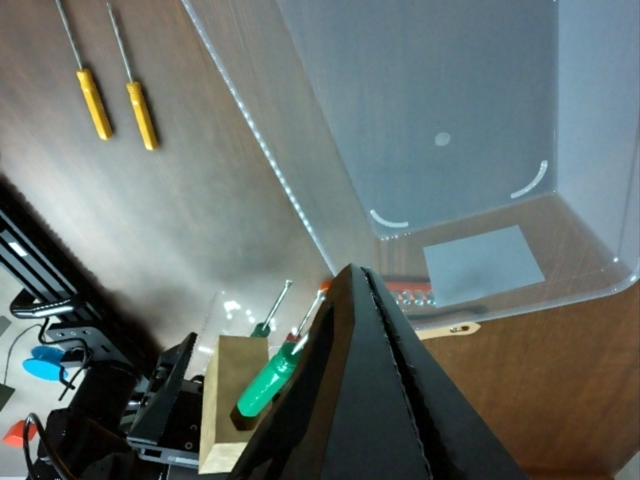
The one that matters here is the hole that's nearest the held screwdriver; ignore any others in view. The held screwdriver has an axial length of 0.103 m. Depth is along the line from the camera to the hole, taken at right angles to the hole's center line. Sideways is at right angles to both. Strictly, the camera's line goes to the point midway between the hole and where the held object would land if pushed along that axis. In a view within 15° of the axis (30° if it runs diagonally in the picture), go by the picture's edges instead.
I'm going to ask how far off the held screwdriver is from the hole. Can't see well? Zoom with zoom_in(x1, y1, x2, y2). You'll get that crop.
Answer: zoom_in(200, 360, 310, 470)
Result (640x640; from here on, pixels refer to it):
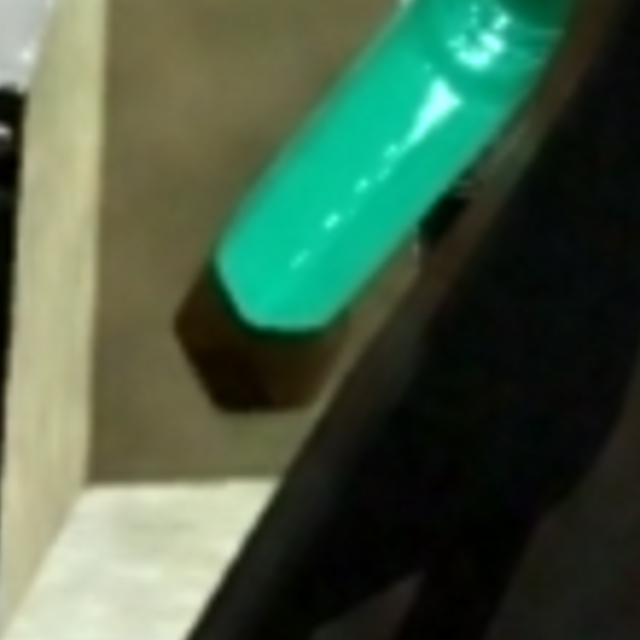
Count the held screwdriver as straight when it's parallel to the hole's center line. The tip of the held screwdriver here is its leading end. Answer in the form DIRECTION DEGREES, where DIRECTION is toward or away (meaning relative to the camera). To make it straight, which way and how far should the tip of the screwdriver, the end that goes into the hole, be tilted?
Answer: away 4
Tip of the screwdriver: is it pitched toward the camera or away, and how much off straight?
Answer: Toward, 4°
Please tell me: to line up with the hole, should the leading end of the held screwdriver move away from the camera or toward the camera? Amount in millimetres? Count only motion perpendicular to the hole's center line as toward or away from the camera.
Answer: away, 2.3 mm
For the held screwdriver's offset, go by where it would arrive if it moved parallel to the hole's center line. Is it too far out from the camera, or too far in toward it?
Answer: Too far in toward the camera, 2.3 mm.
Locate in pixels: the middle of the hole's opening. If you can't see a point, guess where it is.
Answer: (263, 322)
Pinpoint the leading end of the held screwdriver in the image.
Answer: (276, 271)
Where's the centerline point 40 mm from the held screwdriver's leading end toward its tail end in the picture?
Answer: (472, 39)
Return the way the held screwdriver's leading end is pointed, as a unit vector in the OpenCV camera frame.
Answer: [-0.46, 0.67, 0.58]
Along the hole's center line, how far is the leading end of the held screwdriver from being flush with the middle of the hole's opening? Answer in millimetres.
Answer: 14.4 mm
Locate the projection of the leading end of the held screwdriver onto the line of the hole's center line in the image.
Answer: (304, 256)
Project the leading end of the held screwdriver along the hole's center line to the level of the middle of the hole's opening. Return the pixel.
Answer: (237, 337)
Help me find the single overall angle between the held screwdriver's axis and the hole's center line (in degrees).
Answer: 7 deg
